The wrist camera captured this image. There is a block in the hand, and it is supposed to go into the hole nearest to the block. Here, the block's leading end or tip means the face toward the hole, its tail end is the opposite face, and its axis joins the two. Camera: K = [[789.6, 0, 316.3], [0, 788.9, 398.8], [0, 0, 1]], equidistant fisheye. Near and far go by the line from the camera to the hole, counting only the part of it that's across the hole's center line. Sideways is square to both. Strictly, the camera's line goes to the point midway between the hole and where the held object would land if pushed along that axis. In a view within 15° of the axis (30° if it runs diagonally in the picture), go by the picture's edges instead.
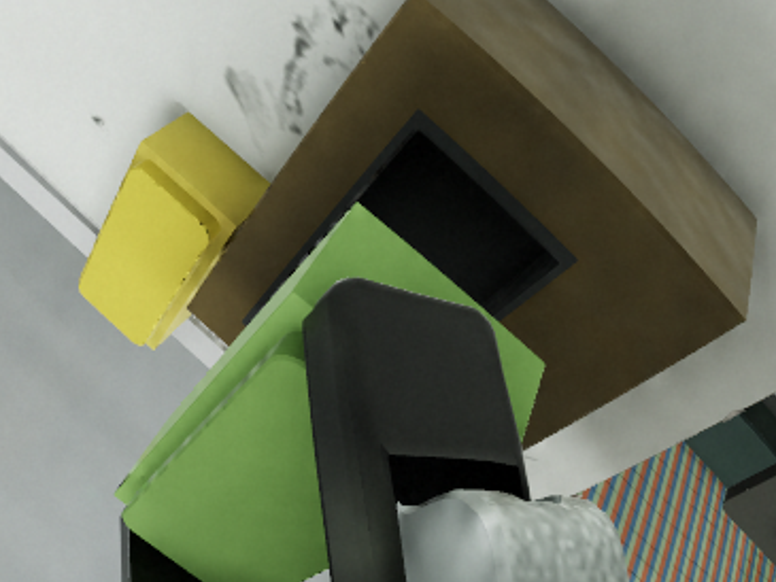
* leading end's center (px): (325, 395)
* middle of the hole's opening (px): (384, 294)
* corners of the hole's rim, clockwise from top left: (415, 126), (560, 263), (361, 418), (251, 319)
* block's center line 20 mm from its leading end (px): (269, 491)
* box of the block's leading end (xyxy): [168, 201, 546, 520]
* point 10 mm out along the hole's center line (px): (361, 323)
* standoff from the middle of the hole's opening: 34.6 mm
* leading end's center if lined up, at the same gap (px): (292, 409)
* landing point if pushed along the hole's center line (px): (415, 277)
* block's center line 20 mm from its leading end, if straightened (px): (256, 485)

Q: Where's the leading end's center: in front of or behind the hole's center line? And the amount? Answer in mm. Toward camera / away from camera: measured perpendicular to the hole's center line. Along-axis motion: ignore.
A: in front, 8.1 mm

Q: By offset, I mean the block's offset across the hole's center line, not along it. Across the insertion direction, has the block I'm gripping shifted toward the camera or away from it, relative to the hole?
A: It has shifted toward the camera.

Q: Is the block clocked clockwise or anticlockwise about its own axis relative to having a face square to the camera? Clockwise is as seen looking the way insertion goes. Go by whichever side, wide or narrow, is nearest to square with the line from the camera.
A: clockwise

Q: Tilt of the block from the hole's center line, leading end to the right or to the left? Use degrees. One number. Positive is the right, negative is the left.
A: -5.7

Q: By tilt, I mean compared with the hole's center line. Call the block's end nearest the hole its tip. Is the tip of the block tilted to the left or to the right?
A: The tip is tilted to the left.

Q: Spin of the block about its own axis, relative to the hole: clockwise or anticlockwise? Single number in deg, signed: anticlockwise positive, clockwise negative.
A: -1.0
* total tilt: 6.0 degrees
